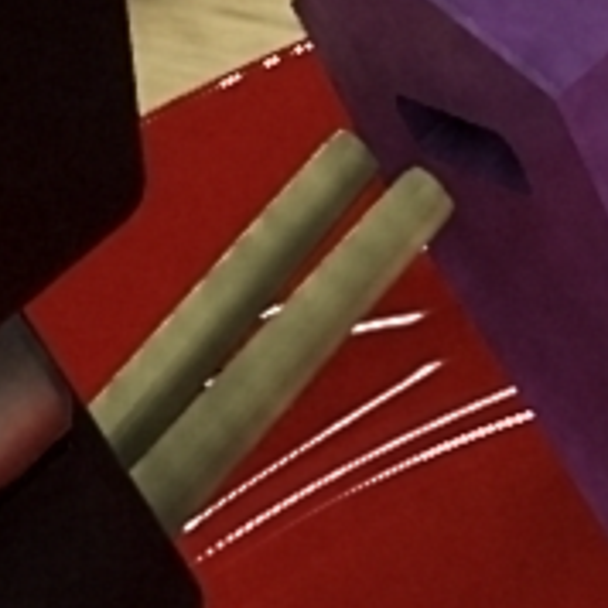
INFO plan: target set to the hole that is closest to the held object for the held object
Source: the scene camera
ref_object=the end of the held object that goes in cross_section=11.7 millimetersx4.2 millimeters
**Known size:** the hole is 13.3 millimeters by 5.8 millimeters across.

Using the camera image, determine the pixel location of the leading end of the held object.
(396, 168)
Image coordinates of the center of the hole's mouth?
(462, 144)
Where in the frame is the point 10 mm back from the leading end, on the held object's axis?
(301, 277)
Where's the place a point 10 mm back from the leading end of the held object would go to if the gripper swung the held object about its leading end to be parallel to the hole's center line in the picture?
(290, 260)
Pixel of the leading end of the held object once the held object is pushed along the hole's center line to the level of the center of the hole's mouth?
(439, 130)
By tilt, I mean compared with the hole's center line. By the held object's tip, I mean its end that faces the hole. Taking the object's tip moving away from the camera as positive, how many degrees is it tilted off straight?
-6°
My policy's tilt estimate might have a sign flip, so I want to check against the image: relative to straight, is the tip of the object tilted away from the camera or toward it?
The tip is tilted toward the camera.
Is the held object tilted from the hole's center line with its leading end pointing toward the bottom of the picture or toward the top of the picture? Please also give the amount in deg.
8° up
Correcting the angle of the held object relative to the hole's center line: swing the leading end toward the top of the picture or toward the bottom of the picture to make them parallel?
down
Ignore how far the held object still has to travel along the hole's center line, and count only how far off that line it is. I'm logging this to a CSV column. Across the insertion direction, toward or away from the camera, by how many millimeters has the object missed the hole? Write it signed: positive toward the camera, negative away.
-1
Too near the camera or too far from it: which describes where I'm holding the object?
Too far from it.
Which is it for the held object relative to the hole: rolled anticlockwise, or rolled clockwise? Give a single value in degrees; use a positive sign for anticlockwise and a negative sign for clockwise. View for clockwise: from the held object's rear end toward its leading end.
-6
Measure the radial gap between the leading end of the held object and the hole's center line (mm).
2
